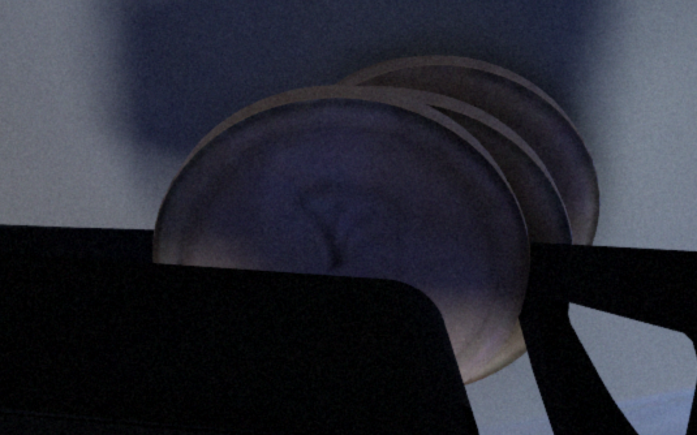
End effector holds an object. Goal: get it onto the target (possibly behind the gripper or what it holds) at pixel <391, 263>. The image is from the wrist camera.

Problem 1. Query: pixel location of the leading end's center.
(338, 254)
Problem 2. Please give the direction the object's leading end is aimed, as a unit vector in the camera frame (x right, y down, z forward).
[0.07, -0.36, 0.93]
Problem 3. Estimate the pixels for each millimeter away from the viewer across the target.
3.7
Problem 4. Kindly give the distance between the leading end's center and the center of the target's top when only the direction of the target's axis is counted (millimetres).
4.4
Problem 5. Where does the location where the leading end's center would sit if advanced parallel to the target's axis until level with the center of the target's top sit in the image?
(340, 243)
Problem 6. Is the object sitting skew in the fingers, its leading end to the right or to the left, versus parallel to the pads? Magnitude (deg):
0°
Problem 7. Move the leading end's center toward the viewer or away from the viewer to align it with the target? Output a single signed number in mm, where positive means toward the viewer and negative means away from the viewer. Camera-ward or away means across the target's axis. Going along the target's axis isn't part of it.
-3.4
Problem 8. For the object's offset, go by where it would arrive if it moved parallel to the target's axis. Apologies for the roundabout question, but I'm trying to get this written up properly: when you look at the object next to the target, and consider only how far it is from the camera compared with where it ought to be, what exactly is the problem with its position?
It's too close to the camera
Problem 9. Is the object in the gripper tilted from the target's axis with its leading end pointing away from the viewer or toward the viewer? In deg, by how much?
2° away
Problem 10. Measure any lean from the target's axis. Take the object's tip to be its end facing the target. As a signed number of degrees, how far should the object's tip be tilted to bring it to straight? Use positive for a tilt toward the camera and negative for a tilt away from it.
+2°
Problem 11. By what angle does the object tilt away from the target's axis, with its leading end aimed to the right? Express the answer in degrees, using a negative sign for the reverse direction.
-5
